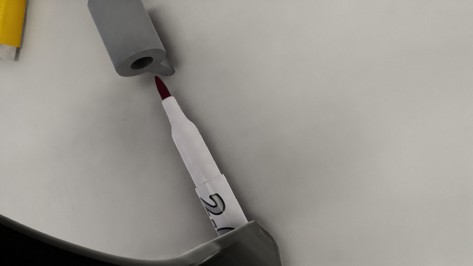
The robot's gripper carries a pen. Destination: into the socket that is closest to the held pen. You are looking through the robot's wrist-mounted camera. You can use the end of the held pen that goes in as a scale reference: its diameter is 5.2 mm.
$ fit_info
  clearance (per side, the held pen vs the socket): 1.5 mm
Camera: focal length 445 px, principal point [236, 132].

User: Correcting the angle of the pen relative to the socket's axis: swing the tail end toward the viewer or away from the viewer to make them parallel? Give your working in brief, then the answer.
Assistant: If it were straight, the pen would be seen about 68° from end-on
It's seen about 72° from end-on
Its tail end leans 72 - 68 = 4° away from the viewer, so its leading end points toward the viewer
Answer: toward
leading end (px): [155, 75]
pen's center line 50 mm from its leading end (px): [222, 208]
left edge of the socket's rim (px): [130, 67]
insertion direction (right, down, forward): [-0.43, -0.88, 0.18]
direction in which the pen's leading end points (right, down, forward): [-0.46, -0.88, 0.11]
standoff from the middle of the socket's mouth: 5.9 mm
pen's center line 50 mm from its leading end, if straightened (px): [217, 210]
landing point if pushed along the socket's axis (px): [148, 60]
